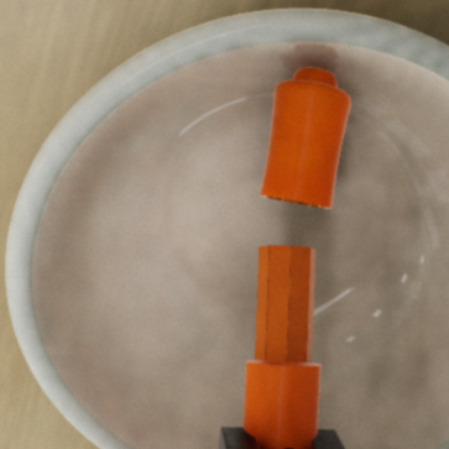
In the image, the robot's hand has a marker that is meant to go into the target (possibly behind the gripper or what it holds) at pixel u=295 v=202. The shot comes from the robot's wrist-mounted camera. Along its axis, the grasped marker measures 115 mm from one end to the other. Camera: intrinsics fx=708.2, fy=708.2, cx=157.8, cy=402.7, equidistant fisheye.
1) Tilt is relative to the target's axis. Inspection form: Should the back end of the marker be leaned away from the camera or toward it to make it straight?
The back end should be leaned 7° away from the camera.
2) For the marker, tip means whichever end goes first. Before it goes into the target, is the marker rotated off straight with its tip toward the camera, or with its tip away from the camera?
It's rotated with its tip away from the camera.
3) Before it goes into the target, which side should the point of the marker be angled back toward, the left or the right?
It should be angled back toward the right.
